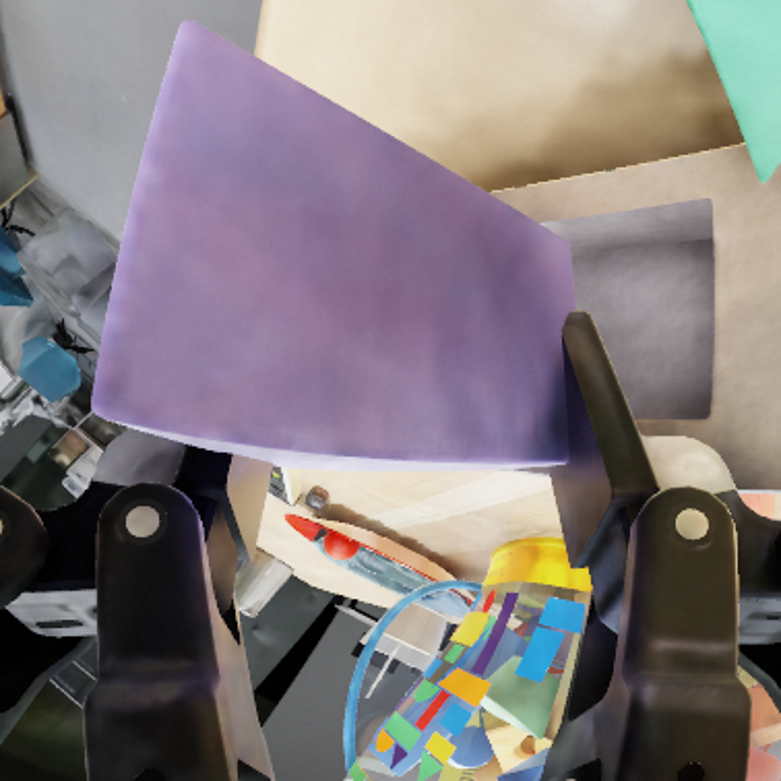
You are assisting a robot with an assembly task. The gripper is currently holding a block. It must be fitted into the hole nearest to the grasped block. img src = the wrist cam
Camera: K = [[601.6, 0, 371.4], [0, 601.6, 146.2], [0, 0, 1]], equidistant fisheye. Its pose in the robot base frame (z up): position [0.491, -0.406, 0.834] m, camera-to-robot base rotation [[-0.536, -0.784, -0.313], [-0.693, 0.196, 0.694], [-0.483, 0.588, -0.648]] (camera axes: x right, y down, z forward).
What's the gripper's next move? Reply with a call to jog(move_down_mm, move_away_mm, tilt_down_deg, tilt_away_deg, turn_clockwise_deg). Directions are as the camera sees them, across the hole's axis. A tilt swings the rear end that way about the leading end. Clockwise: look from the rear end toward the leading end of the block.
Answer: jog(-17.8, -14.6, 0, 0, 11)
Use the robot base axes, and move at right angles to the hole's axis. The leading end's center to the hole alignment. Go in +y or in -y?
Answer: -y
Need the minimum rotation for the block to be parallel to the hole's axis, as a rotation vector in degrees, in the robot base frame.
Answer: [0, -1, 0]
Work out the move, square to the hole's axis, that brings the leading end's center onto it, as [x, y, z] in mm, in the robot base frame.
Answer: [7.5, -17.6, -12.9]
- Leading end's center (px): [411, 377]
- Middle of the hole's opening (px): [530, 315]
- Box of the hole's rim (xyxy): [382, 196, 713, 419]
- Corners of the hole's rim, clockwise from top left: [406, 239], [713, 196], [710, 419], [382, 396]
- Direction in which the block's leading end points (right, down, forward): [0.71, 0.39, 0.59]
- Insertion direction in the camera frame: [0.71, 0.38, 0.60]
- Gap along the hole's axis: 14 mm
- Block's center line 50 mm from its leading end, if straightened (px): [183, 325]
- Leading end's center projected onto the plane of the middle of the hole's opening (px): [453, 384]
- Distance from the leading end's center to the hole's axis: 23 mm
